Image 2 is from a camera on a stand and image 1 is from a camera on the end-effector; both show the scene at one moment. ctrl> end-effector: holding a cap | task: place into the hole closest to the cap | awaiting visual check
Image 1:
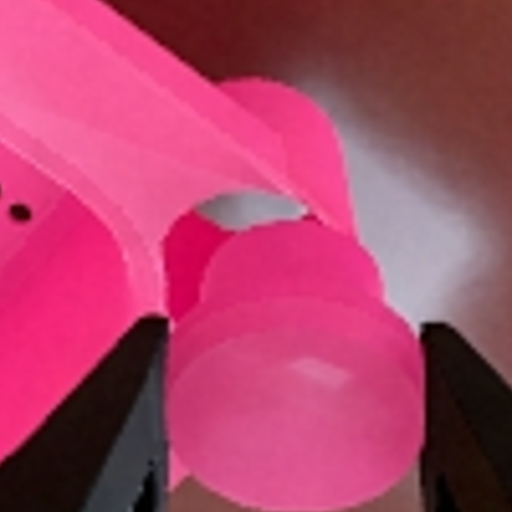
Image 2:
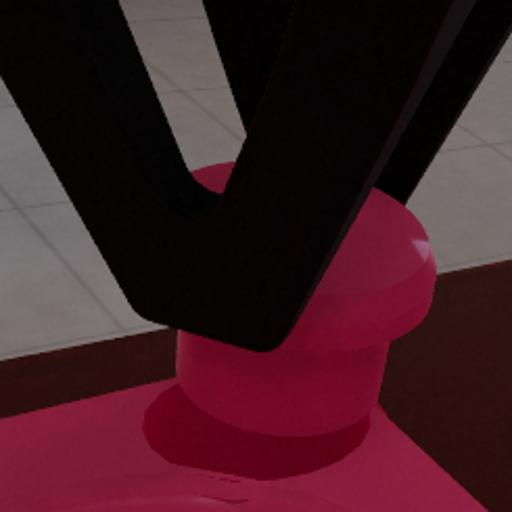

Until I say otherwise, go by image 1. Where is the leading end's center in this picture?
[292, 292]
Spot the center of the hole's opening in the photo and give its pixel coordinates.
[250, 276]
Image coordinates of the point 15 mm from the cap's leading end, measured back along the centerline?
[293, 388]
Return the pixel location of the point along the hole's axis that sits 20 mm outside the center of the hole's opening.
[249, 381]
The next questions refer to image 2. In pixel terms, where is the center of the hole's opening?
[259, 419]
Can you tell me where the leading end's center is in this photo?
[280, 376]
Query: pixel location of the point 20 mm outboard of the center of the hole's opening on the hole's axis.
[250, 257]
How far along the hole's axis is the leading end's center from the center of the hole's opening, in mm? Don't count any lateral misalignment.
2.9 mm
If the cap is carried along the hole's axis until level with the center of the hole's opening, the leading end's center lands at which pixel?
[281, 397]
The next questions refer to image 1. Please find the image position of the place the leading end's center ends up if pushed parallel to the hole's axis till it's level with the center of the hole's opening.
[291, 278]
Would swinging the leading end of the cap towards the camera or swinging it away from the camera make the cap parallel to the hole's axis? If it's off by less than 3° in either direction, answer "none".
away
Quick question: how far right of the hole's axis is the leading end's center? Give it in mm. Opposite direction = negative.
5.1
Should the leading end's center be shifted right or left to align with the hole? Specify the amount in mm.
5.1 mm left
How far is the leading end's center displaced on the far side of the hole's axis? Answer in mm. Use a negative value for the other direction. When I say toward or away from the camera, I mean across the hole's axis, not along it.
0.4
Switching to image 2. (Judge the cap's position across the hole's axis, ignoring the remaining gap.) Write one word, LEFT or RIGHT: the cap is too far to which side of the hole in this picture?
RIGHT
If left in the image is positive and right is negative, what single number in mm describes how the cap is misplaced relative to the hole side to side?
-2.5 mm
